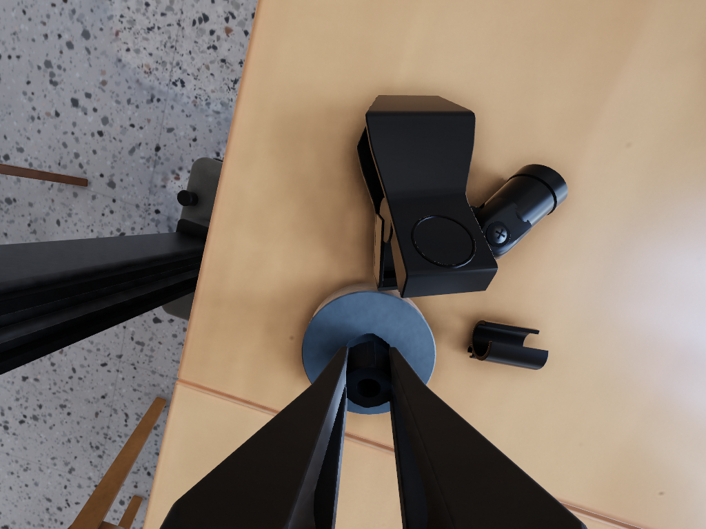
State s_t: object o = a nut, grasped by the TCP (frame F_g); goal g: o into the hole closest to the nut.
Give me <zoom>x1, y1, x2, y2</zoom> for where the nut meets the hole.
<zoom>310, 290, 430, 410</zoom>
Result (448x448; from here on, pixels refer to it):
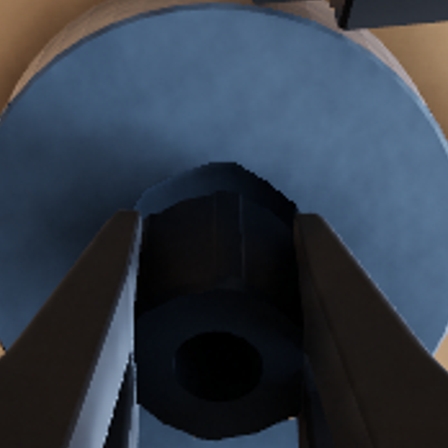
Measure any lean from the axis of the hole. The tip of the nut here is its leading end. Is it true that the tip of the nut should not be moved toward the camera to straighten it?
Yes
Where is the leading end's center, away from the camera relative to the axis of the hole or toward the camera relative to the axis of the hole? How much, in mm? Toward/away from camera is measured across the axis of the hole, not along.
Toward, 1.9 mm
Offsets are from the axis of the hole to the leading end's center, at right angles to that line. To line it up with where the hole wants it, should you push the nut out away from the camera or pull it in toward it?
Push out
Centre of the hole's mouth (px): (215, 247)
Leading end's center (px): (217, 261)
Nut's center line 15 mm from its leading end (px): (217, 361)
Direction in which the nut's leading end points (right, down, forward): [0.05, -0.34, 0.94]
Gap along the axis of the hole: 6.7 mm
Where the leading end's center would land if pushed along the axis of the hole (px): (216, 233)
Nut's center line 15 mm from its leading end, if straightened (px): (219, 340)
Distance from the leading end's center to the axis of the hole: 1.9 mm
